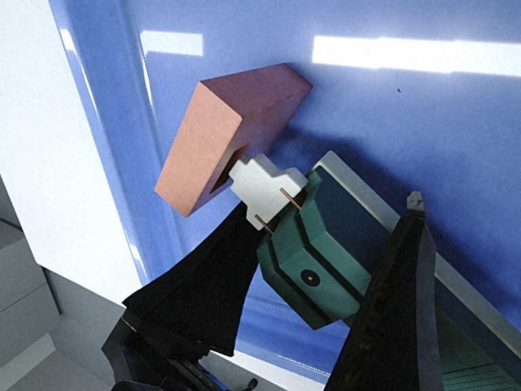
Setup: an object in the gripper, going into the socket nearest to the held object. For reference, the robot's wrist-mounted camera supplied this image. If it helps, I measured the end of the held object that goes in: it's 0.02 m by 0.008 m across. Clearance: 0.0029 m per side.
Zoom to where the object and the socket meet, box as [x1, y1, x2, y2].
[140, 70, 380, 310]
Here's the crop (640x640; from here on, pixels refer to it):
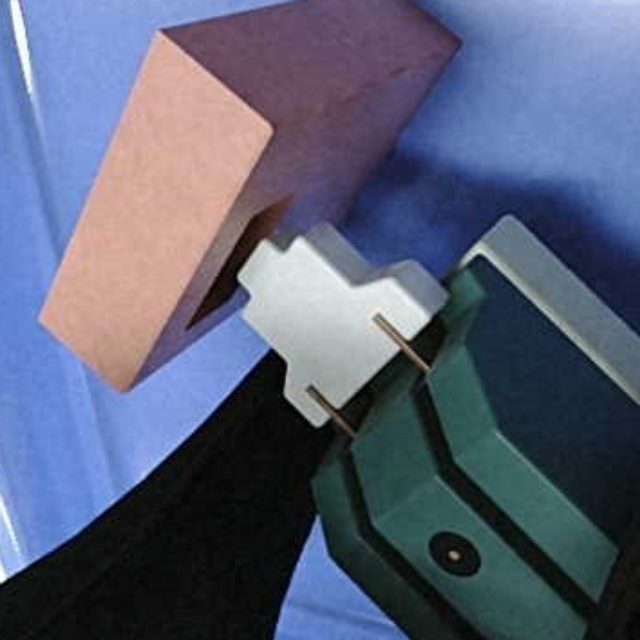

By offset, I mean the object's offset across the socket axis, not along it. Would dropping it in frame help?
Yes

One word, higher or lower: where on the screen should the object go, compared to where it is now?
lower

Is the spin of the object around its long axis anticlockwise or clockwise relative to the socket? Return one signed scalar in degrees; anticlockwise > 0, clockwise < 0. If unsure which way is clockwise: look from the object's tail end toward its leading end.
3.0

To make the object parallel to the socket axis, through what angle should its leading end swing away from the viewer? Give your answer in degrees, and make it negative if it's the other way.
1.4

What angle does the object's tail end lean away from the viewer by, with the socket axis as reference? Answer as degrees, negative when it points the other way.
1.4

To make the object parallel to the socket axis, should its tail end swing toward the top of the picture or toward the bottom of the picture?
Up

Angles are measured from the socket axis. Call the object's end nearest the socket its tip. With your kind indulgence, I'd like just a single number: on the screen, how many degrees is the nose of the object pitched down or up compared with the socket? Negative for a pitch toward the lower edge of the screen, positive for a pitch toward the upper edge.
+3.8°
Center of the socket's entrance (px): (239, 262)
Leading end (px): (262, 249)
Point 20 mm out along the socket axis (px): (336, 346)
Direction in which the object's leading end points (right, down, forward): [-0.71, -0.70, 0.06]
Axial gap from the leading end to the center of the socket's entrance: 1.3 mm
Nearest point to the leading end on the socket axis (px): (246, 268)
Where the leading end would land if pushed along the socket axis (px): (255, 243)
